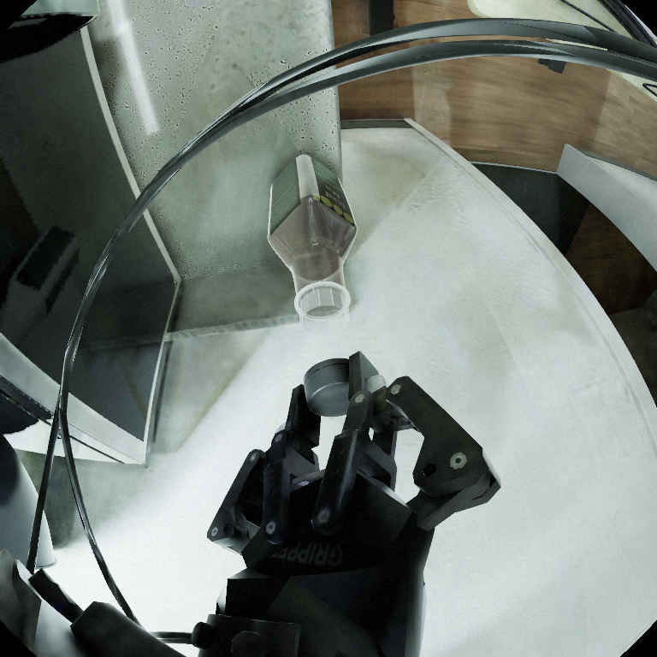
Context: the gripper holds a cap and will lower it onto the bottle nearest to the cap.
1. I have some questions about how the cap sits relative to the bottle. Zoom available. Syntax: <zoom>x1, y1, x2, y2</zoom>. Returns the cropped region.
<zoom>230, 270, 390, 430</zoom>
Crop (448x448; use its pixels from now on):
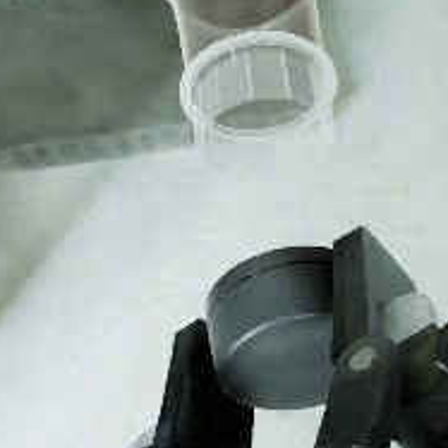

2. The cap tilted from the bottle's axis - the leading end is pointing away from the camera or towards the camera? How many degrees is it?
away, 6°

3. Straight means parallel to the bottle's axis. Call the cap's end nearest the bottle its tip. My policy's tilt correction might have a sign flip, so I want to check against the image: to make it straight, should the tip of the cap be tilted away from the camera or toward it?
The tip should be tilted toward the camera.

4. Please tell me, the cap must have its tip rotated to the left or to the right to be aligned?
To the right.

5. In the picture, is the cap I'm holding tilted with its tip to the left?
Yes

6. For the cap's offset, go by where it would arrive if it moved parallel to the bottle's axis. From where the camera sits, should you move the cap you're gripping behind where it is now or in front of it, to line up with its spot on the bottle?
In front

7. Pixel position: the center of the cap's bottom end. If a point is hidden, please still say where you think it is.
x=289, y=300

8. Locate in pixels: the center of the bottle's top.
x=265, y=141

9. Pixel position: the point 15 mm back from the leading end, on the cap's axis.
x=301, y=356

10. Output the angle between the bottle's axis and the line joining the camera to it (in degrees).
51°

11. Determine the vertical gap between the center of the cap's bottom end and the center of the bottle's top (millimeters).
36.6 mm

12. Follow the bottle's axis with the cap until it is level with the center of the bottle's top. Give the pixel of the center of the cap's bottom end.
x=270, y=169
